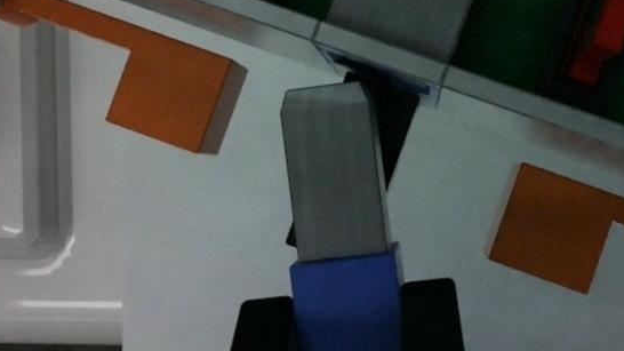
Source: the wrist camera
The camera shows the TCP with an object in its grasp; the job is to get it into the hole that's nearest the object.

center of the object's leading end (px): [326, 86]
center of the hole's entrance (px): [380, 73]
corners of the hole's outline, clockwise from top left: [331, 52], [425, 85], [425, 93], [339, 63]
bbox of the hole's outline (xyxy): [331, 52, 425, 93]
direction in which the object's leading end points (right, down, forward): [-0.12, -0.99, 0.01]
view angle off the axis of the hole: 84.1 degrees
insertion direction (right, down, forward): [0.34, -0.94, 0.04]
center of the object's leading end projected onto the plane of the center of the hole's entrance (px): [336, 57]
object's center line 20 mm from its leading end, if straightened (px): [275, 223]

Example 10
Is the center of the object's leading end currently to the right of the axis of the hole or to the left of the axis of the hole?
left

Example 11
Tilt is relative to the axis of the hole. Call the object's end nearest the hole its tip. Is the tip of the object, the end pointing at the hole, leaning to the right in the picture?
No

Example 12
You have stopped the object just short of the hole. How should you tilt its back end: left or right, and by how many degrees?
Left, 27.2°

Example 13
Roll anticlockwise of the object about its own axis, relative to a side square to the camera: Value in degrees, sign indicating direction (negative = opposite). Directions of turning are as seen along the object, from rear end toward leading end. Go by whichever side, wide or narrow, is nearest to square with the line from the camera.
8.1
